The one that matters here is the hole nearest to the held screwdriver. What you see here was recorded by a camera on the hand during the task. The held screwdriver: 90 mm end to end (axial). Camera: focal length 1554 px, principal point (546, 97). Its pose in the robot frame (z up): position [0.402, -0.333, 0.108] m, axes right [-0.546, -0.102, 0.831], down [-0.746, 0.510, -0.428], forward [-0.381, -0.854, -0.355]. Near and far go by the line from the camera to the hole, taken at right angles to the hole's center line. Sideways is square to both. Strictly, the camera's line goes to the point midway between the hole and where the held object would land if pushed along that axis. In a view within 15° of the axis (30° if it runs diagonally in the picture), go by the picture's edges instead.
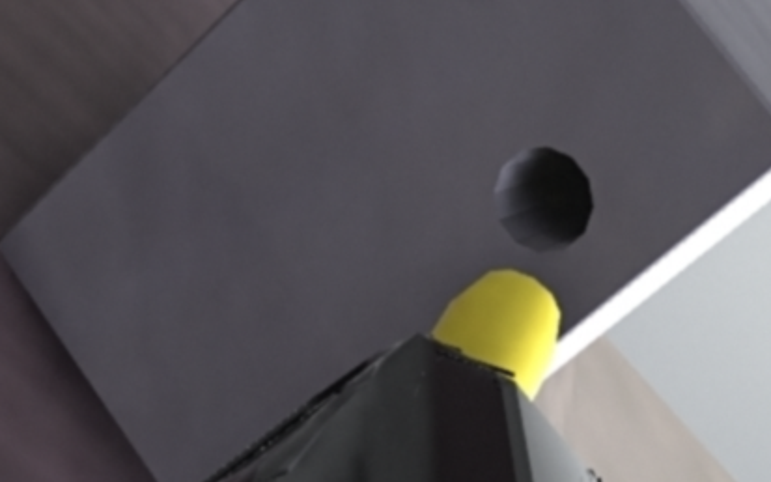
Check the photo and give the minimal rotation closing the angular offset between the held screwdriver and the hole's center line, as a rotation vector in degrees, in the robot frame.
[13, -8, -25]

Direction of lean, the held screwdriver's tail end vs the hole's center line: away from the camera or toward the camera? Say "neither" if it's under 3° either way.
Away

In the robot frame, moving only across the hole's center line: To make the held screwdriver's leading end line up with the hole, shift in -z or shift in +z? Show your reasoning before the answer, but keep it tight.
Move down in the image ≈ -6.8 mm, along [-0.87, 0.50, -0.03]
Move away from the camera ≈ 3.5 mm, along [0.03, -0.02, -1.00]
z: -6.8 × -0.03 + 3.5 × -1.0 = -3.3 mm
Answer: -z

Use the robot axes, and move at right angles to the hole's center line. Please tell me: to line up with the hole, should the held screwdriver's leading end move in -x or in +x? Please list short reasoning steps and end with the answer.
Move down in the image ≈ -6.8 mm, along [-0.87, 0.50, -0.03]
Move away from the camera ≈ 3.5 mm, along [0.03, -0.02, -1.00]
x: -6.8 × -0.87 + 3.5 × 0.03 = 6.0 mm
Answer: +x

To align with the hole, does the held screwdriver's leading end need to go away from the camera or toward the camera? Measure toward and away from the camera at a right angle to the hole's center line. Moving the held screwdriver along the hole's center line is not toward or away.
Away

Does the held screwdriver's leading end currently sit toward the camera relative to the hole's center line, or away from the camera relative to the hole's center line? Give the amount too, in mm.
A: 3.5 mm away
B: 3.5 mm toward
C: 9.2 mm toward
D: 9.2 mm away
B

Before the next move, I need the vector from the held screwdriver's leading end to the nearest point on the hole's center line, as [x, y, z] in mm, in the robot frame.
[6.0, -3.4, -3.3]

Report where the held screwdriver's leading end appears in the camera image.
(516, 305)

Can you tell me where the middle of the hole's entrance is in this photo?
(543, 199)

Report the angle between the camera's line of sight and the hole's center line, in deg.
23°

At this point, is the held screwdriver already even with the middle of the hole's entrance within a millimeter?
No

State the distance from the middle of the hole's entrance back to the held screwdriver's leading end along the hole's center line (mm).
20.9 mm

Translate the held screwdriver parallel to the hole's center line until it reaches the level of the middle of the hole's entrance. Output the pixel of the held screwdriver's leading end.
(609, 257)

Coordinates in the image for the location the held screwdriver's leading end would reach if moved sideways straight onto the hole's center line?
(440, 237)
